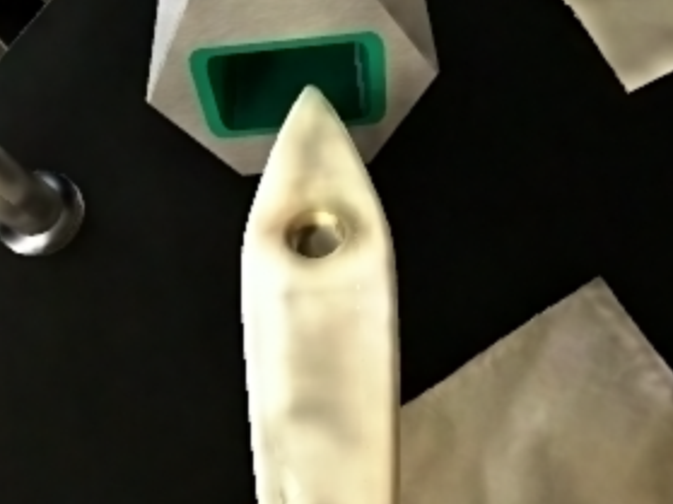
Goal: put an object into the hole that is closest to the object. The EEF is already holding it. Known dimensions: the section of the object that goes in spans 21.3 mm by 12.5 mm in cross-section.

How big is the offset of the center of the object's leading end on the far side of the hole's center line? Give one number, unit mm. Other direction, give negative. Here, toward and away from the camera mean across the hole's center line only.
2.2
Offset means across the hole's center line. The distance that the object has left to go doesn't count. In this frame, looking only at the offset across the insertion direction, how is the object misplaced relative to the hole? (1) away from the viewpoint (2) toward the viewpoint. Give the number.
1
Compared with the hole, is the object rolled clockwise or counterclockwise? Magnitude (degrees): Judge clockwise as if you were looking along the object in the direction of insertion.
0.3 degrees counterclockwise
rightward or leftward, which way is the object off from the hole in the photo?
rightward
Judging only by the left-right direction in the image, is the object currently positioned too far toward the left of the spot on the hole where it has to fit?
No
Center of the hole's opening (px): (291, 88)
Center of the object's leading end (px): (313, 107)
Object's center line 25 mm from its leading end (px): (320, 231)
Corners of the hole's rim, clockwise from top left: (202, 56), (368, 39), (372, 117), (224, 132)
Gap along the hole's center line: 2.4 mm
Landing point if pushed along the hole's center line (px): (313, 97)
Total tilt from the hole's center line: 1.2 degrees
